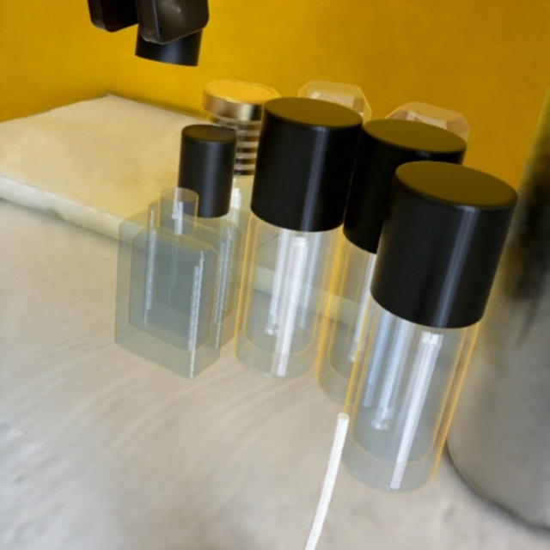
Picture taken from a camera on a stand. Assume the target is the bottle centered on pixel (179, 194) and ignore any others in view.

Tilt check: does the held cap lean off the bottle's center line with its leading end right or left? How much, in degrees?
3.5° left

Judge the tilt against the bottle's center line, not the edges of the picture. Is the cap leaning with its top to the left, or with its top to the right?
Top to the right

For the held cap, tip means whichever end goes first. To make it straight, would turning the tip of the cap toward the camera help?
No

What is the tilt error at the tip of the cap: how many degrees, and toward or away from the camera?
7.6° toward the camera

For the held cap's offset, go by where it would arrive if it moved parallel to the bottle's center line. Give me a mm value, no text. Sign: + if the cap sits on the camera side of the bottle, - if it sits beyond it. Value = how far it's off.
-4.7

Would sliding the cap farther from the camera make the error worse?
Yes
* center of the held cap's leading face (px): [166, 60]
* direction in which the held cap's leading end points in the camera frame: [-0.18, 0.93, 0.33]
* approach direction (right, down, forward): [-0.13, 0.88, 0.46]
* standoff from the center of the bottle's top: 41.6 mm
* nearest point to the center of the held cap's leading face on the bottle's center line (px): [189, 66]
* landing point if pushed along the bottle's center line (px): [158, 187]
